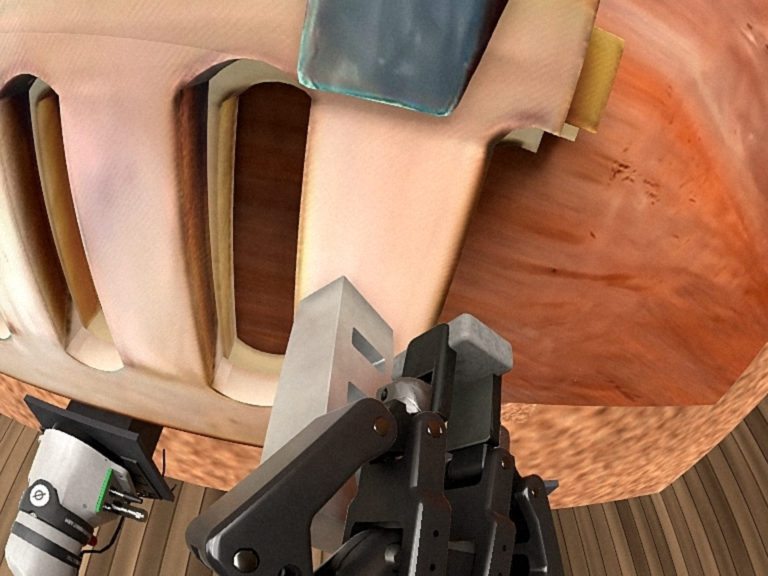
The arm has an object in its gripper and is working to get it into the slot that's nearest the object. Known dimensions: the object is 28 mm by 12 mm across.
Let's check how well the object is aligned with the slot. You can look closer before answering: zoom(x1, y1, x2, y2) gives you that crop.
zoom(270, 260, 530, 520)
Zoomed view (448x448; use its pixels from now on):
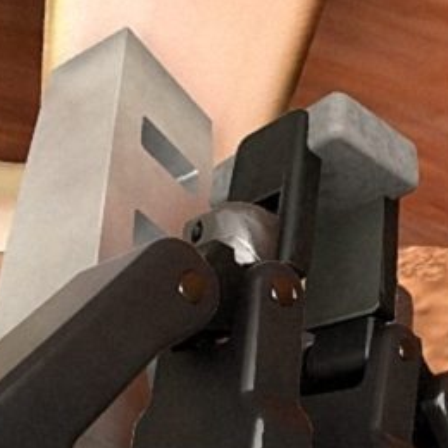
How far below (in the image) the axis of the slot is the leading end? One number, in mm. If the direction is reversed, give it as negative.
-2.6
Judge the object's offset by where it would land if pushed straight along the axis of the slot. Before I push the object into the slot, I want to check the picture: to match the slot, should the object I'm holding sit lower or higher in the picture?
lower
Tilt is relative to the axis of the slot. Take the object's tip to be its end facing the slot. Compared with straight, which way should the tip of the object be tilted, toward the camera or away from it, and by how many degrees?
Toward the camera, 20°
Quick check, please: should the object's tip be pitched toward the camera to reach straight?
Yes
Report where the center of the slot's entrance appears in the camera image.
(168, 255)
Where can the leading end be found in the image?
(249, 210)
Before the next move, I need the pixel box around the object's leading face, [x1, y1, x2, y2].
[203, 167, 290, 252]
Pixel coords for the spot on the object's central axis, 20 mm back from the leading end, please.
(308, 179)
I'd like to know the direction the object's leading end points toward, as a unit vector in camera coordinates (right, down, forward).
[-0.61, 0.50, 0.61]
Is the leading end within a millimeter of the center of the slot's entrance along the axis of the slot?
no
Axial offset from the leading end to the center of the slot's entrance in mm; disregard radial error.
25.8 mm
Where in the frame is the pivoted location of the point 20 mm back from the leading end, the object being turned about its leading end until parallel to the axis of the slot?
(322, 178)
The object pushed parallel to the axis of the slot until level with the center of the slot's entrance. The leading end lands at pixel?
(164, 246)
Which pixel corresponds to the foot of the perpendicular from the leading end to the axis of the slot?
(254, 220)
